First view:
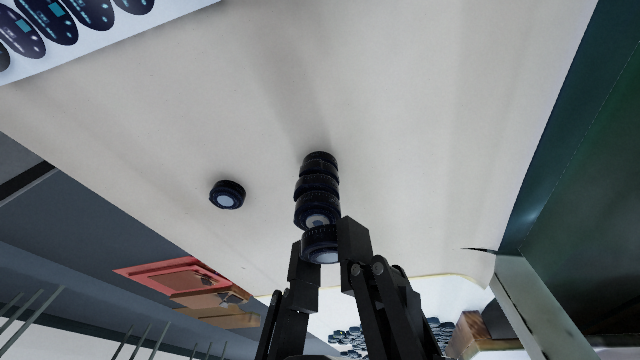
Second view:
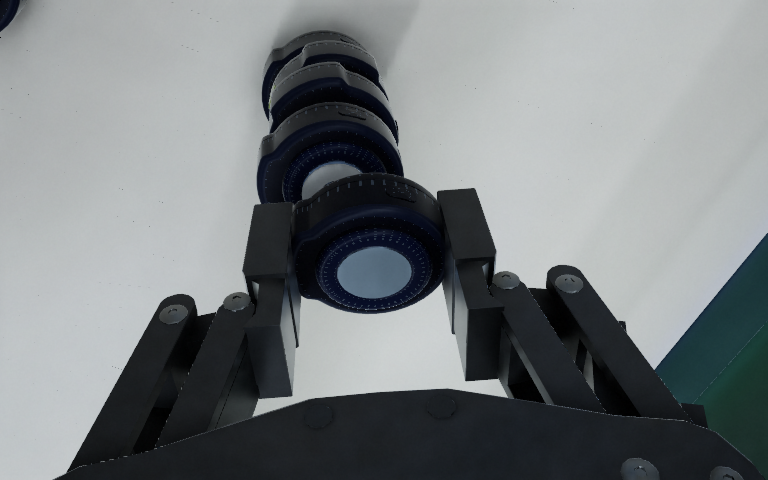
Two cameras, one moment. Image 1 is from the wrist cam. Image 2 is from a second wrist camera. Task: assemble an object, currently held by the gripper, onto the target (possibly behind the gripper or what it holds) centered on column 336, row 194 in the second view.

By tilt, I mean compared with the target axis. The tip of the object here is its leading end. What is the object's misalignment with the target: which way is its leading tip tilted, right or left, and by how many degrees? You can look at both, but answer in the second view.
Right, 3 degrees

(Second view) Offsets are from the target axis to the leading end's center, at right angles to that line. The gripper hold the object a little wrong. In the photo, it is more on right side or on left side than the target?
Right side

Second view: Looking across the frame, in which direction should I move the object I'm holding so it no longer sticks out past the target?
To the left.

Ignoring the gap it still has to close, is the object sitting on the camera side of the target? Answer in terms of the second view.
No

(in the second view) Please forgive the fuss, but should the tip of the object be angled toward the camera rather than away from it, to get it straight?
No

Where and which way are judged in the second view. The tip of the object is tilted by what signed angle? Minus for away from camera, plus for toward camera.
+9°

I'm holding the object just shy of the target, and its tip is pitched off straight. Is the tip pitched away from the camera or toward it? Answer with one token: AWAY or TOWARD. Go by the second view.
TOWARD
